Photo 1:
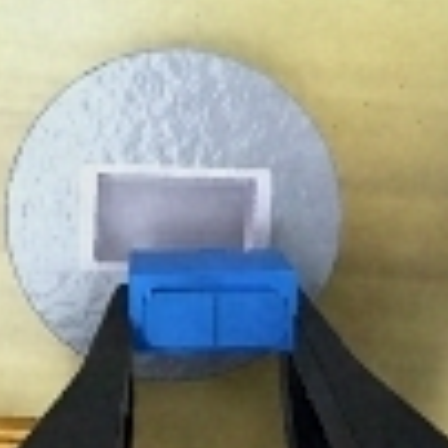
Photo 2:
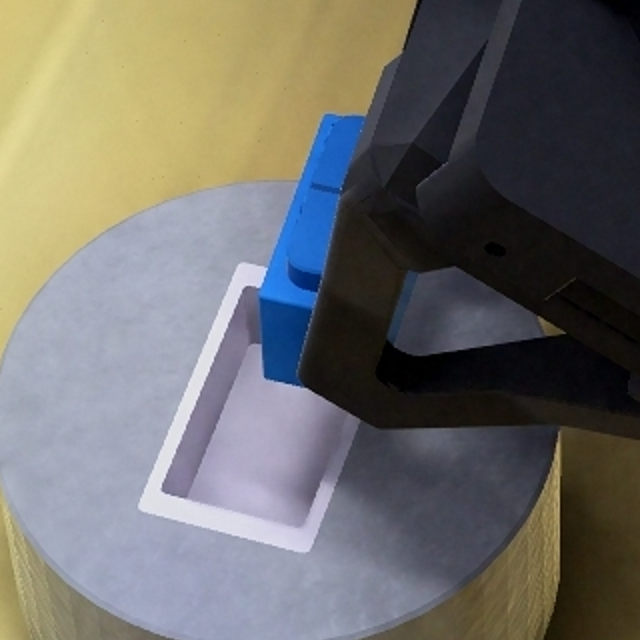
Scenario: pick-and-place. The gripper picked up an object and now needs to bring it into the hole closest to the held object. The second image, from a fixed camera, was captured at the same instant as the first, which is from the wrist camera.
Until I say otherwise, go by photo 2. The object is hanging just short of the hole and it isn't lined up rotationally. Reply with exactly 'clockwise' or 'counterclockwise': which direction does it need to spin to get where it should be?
clockwise
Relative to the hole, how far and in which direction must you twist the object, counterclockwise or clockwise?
Twist it 2° clockwise.
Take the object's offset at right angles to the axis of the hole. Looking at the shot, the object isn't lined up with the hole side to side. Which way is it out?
Right
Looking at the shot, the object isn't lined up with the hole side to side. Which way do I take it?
Left
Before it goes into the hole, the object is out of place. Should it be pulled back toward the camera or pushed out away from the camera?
Pulled back
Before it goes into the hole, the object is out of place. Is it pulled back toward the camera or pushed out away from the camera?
Pushed out
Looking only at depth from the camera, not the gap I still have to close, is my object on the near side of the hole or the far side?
It's on the far side.
